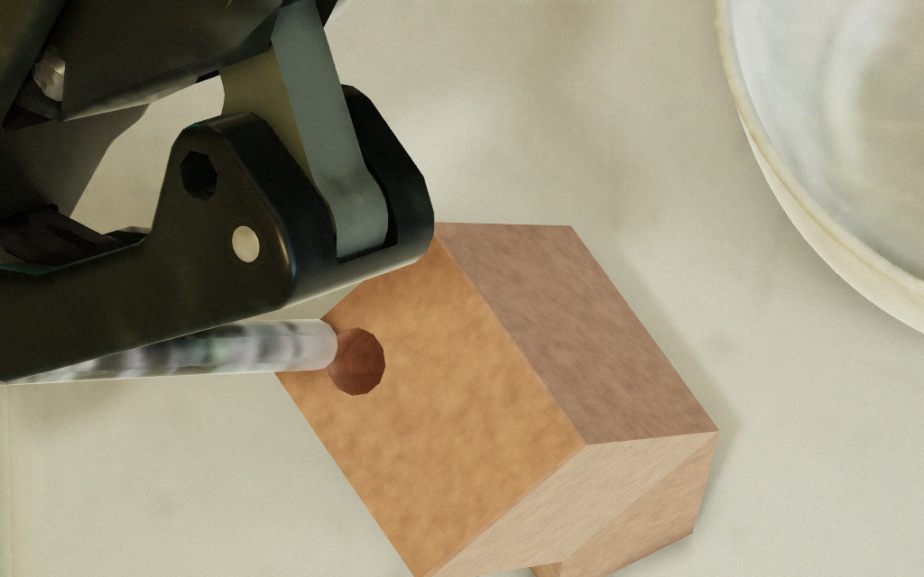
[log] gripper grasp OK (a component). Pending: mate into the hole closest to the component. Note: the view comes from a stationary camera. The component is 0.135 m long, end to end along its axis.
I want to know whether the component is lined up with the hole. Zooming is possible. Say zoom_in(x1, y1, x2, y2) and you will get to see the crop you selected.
zoom_in(210, 230, 420, 440)
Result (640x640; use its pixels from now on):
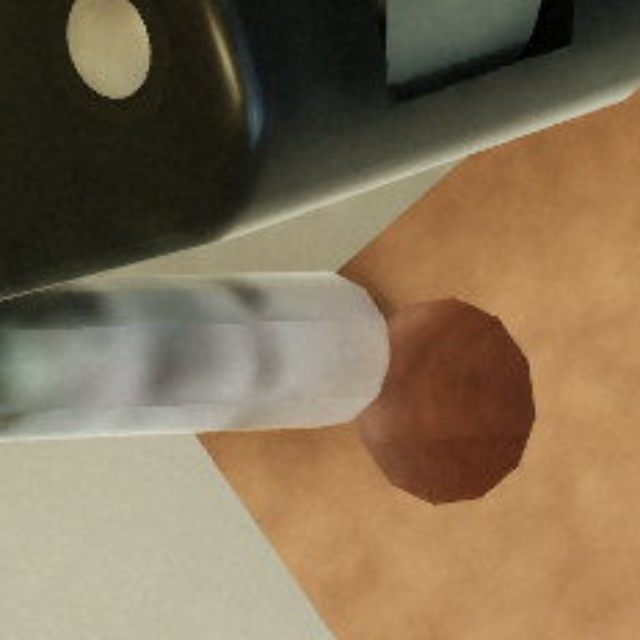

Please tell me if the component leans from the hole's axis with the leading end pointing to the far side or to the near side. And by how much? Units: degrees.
7° to the near side

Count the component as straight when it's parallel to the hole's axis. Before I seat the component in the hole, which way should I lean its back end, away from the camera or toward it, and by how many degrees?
Toward the camera, by 7 degrees.

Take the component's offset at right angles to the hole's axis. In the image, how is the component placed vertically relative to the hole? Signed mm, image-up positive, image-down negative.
+3 mm

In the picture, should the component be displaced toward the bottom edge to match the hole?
Yes

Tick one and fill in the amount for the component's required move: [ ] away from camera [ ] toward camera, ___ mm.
Toward camera, 4 mm

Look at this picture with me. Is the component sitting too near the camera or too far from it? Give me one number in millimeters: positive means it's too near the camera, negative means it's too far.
-4 mm

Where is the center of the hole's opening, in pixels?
(444, 401)

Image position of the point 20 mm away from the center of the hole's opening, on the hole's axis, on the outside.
(264, 409)

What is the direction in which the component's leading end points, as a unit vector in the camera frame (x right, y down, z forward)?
[0.54, -0.01, 0.84]

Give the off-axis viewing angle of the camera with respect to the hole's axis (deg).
28

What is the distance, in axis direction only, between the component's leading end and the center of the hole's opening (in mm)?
4

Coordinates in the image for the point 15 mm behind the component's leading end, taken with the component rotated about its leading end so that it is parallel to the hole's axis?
(200, 354)

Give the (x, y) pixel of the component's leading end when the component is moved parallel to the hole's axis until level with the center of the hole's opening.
(369, 347)

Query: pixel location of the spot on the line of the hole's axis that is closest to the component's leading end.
(412, 402)

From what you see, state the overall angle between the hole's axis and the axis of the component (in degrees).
7
